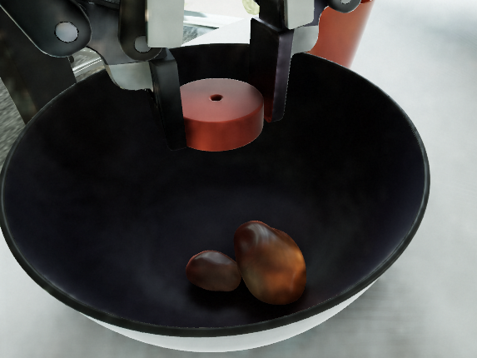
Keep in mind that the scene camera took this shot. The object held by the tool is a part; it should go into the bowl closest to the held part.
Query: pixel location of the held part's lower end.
[217, 125]

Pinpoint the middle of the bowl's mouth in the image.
[223, 131]

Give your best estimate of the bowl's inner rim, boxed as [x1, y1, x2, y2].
[3, 47, 422, 327]

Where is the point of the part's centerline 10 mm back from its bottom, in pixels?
[216, 104]

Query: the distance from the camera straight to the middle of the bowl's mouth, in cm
15.3 cm

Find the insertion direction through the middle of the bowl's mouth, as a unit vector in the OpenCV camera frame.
[-0.04, 0.74, 0.67]

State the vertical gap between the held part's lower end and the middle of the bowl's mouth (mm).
4

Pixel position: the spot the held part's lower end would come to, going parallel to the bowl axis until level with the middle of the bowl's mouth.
[218, 133]

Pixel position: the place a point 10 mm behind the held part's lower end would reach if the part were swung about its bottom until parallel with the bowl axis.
[216, 105]

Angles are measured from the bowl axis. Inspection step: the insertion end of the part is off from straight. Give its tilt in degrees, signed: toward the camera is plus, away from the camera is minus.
5°

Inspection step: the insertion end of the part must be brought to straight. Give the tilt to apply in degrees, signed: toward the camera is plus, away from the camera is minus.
-5°

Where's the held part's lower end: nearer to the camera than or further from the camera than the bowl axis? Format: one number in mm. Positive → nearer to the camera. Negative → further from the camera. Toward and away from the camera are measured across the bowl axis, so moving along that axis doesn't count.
1

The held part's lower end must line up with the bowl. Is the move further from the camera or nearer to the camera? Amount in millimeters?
1 mm further

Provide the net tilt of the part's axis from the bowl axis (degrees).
5
